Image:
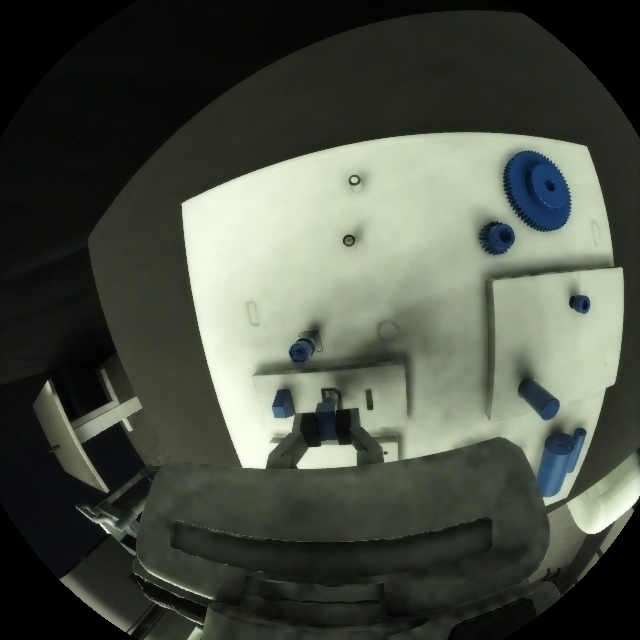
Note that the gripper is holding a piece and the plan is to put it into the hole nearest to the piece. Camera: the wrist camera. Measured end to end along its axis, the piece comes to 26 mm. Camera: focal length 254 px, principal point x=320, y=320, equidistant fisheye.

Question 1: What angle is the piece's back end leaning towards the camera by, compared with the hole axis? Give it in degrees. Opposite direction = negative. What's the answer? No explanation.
5
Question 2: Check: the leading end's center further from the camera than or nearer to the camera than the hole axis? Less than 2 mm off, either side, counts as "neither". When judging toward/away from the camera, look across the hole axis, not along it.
neither
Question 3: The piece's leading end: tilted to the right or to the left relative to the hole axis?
Left
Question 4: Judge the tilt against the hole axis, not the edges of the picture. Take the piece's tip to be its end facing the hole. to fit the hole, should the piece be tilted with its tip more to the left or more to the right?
right
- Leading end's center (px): x=330, y=408
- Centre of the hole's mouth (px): x=332, y=401
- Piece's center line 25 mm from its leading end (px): x=327, y=426
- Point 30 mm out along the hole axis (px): x=323, y=423
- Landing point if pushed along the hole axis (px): x=333, y=401
